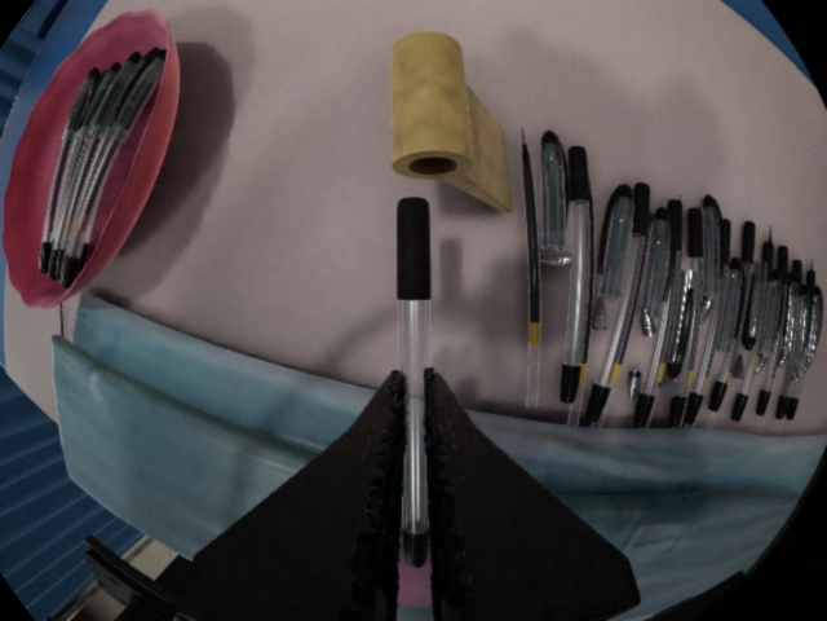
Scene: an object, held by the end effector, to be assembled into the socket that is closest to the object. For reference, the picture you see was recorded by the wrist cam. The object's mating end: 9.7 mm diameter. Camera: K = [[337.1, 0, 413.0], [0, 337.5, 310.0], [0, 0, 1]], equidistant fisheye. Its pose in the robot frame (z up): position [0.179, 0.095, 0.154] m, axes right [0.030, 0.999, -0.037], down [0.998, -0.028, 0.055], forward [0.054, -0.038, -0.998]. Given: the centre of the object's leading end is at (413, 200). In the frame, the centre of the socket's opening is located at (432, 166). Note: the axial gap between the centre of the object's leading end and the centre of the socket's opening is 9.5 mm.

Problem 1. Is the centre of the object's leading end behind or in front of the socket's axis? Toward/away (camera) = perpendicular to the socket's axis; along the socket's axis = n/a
Behind
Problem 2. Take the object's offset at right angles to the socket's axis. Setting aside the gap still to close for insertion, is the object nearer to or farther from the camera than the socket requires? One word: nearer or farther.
farther
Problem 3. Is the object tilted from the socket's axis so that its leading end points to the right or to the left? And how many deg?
Right, 1°
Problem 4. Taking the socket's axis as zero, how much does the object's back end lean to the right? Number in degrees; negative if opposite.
-1
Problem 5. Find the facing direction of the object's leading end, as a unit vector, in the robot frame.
[-1.00, 0.02, 0.00]
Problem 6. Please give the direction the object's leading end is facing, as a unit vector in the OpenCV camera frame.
[-0.01, -1.00, -0.06]
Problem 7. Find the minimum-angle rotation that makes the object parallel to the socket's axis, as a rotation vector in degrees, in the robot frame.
[0, 0, 1]
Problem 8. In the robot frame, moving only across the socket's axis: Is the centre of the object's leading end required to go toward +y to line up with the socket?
Yes
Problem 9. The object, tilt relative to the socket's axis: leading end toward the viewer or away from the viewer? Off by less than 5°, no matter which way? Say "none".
none
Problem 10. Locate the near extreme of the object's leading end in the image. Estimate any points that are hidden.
(412, 196)
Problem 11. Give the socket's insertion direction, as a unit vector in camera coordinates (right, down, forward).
[-0.03, -1.00, -0.05]
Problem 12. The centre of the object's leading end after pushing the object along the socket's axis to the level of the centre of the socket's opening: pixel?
(412, 169)
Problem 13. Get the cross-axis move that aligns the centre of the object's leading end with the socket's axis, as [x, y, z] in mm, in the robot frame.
[0.0, 6.0, 2.4]
